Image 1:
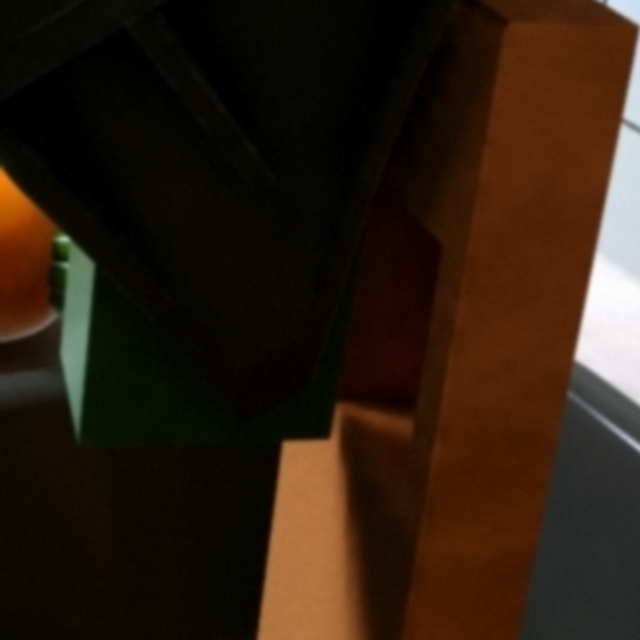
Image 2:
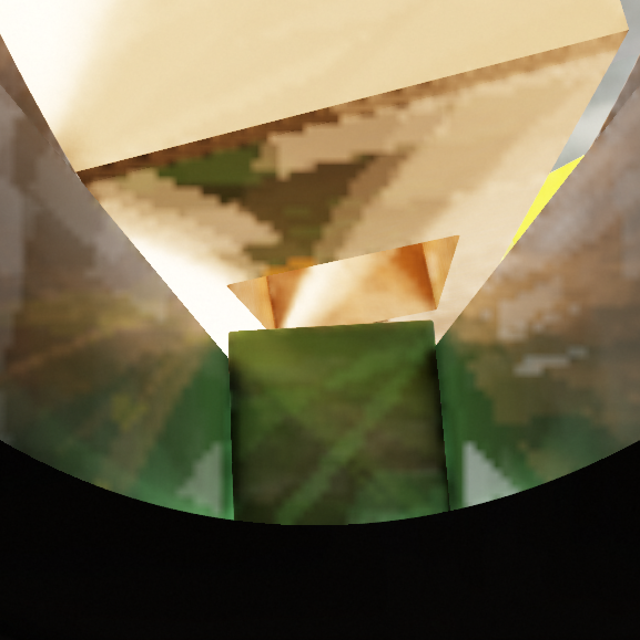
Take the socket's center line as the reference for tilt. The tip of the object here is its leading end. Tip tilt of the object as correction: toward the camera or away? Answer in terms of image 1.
As correction, the tip should be tilted 6° away from the camera.

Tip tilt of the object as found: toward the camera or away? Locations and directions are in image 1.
As found, the tip is tilted 6° toward the camera.

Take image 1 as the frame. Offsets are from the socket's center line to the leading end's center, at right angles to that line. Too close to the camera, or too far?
Too far.

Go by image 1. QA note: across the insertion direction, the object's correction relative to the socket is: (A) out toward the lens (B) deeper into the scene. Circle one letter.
A

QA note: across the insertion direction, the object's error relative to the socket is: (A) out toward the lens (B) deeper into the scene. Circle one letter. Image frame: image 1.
B

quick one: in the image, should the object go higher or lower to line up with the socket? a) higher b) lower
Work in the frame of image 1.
b

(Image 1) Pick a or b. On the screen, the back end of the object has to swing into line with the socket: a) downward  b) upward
a

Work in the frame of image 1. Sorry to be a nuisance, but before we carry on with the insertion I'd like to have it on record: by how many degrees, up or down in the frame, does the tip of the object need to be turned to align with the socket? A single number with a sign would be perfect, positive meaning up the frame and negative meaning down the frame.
+3°

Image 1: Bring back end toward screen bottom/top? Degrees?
Toward screen bottom, 3°
